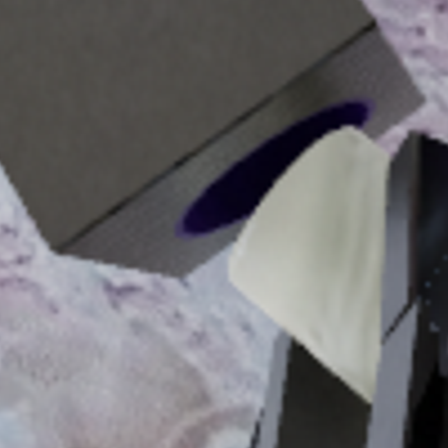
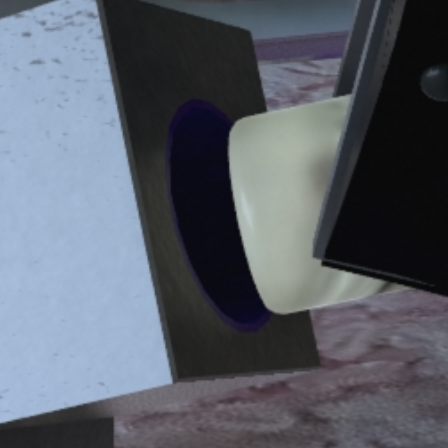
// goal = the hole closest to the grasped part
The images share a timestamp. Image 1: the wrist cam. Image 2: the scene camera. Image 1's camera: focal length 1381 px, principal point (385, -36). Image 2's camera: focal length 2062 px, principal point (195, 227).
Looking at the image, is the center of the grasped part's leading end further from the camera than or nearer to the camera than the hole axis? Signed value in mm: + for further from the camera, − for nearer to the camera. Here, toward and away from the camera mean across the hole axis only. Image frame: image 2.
-1
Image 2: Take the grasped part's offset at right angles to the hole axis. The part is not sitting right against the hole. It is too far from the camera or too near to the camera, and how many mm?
Too near to the camera, by 1 mm.
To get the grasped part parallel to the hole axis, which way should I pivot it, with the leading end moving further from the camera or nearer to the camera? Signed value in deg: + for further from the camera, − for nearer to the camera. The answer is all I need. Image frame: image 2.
16
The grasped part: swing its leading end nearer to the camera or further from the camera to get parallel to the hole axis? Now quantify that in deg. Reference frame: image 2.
16° further
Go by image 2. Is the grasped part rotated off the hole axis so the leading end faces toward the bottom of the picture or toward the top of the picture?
up
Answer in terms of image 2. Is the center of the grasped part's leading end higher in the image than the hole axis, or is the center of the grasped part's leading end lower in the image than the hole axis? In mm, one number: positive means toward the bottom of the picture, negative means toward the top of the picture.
1
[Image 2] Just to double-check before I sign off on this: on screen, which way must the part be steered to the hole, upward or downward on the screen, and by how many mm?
Upward, 1 mm
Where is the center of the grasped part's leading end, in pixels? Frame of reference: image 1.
(288, 199)
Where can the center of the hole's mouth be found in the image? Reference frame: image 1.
(277, 169)
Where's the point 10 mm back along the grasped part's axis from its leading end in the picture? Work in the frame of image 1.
(345, 246)
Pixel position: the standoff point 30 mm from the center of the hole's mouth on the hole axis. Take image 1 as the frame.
(405, 362)
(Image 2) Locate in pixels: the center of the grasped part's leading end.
(249, 219)
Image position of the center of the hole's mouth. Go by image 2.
(224, 215)
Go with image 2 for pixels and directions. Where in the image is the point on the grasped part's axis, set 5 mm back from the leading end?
(287, 211)
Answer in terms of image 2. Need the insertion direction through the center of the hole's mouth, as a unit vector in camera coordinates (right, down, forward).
[-0.88, 0.23, 0.42]
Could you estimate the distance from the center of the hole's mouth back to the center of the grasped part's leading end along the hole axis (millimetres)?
4
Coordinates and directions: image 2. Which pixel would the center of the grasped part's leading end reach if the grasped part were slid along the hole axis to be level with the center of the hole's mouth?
(223, 225)
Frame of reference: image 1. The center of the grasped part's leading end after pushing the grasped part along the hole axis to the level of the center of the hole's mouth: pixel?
(272, 175)
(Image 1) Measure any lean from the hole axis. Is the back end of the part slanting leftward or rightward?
It slants rightward.
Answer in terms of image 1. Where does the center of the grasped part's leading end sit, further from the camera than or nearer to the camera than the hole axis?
further
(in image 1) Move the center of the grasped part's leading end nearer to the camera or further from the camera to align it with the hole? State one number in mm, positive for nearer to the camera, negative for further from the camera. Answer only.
2
